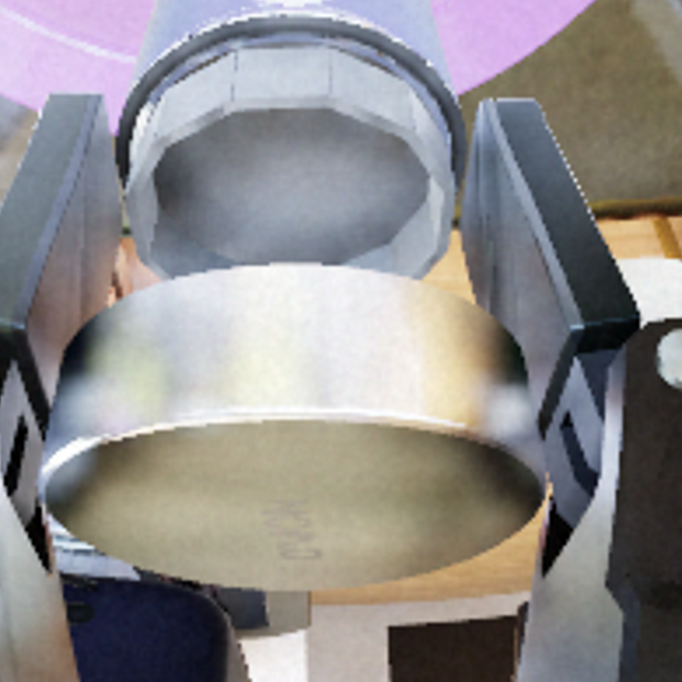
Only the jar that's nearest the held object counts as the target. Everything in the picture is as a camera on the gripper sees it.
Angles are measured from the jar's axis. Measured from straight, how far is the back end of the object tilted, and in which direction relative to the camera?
3.1°, away from the camera
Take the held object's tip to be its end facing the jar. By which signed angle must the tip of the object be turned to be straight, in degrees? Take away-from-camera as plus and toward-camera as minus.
+3.1°
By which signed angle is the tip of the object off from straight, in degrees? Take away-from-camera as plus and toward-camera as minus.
-3.1°
